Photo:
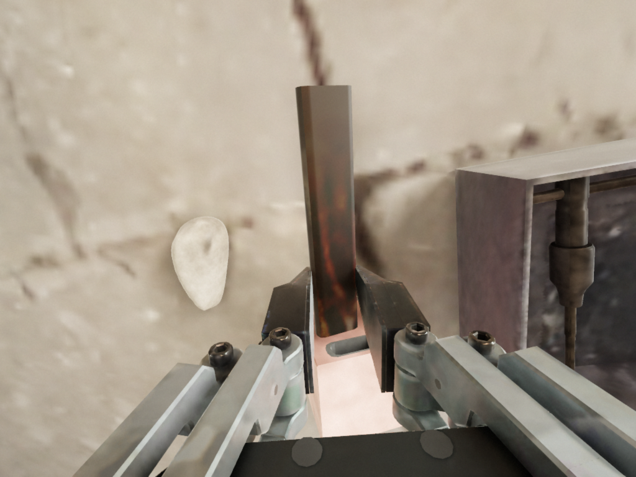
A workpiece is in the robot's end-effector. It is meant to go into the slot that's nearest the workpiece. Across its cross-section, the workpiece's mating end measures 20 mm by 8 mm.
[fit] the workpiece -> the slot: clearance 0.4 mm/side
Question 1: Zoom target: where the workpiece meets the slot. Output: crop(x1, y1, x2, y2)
crop(220, 130, 500, 410)
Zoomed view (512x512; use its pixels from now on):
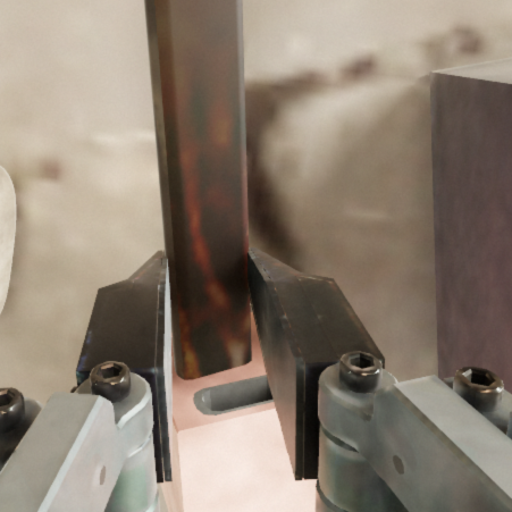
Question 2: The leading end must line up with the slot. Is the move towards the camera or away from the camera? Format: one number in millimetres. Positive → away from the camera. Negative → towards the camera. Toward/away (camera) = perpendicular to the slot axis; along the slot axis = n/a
-6
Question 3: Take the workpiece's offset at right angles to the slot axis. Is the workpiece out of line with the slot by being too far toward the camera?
No
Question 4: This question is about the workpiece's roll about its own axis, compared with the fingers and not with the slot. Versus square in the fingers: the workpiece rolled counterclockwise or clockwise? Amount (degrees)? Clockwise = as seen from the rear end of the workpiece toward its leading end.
19 degrees counterclockwise
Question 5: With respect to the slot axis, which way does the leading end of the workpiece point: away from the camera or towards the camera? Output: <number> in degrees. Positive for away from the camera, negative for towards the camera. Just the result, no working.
3
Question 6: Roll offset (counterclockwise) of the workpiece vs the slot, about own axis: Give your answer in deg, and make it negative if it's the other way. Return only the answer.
5
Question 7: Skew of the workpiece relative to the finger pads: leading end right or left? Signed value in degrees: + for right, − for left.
1
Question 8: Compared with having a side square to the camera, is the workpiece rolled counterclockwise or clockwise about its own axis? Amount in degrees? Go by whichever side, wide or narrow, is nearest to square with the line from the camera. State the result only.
21 degrees counterclockwise
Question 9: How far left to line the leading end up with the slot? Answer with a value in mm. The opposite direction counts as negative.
-7
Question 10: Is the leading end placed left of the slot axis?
Yes
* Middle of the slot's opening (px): x=244, y=393
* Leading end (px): x=213, y=363
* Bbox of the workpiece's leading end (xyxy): [175, 347, 251, 380]
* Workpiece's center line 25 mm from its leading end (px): x=208, y=274
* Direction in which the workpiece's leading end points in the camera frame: [0.06, 0.94, 0.34]
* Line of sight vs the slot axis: 54 degrees
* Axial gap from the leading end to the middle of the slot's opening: 4 mm
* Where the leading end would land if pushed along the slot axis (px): x=214, y=378
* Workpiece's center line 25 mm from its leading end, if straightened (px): x=208, y=271
